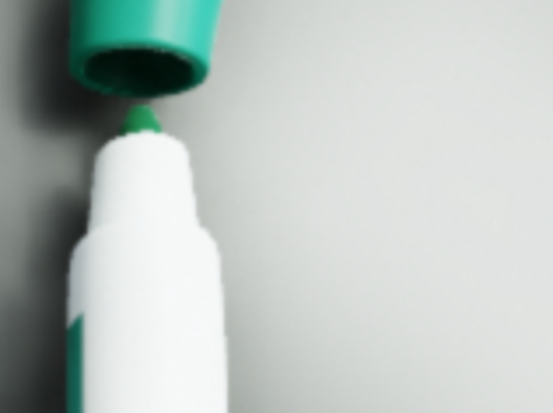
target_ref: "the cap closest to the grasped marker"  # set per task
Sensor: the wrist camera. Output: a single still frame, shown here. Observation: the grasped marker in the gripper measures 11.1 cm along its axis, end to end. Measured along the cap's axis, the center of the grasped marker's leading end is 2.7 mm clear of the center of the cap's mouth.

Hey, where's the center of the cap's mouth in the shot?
(138, 72)

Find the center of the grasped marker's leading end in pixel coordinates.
(139, 111)

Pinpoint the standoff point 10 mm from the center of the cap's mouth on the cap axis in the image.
(126, 153)

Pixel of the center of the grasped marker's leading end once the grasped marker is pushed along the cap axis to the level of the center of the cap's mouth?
(143, 90)

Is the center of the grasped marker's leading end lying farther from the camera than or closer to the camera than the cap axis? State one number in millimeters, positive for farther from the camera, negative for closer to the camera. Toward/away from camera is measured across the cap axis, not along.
5.1

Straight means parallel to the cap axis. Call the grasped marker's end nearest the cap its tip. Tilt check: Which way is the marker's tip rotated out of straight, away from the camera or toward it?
The tip is rotated 17° away from the camera.

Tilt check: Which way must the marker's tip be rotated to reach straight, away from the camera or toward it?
The tip must be rotated 17° toward the camera.

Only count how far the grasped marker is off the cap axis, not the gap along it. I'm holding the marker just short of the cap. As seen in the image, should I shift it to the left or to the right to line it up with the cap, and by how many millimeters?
To the left, 0.9 mm

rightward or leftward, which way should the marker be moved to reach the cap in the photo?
leftward
